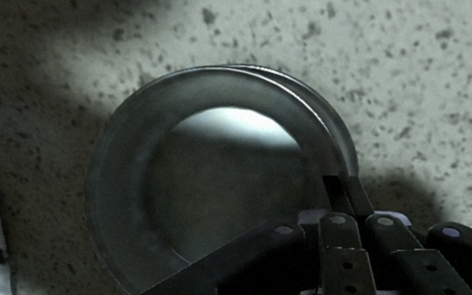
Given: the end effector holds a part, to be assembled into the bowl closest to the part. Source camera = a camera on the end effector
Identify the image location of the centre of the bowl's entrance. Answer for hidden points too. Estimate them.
(240, 183)

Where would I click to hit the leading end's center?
(229, 192)

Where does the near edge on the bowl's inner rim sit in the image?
(275, 77)

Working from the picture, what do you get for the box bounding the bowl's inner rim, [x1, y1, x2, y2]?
[132, 72, 353, 269]

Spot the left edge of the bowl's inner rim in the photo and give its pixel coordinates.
(133, 149)

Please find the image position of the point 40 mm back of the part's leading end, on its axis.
(215, 205)

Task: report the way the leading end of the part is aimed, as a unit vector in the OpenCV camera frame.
[0.07, -0.14, 0.99]

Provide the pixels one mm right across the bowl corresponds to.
1.7

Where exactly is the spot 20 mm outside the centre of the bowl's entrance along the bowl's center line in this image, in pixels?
(235, 201)

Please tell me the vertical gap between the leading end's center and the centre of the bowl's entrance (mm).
24 mm

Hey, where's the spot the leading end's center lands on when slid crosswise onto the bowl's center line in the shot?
(234, 204)

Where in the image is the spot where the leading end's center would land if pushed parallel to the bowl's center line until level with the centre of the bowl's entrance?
(236, 172)

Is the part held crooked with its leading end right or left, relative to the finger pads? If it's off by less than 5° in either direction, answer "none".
none

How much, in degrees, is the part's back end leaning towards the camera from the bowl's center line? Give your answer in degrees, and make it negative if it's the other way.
+21

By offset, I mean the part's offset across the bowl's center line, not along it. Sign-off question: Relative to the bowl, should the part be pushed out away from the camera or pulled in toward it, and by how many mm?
Out away from the camera, 6 mm

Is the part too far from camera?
No
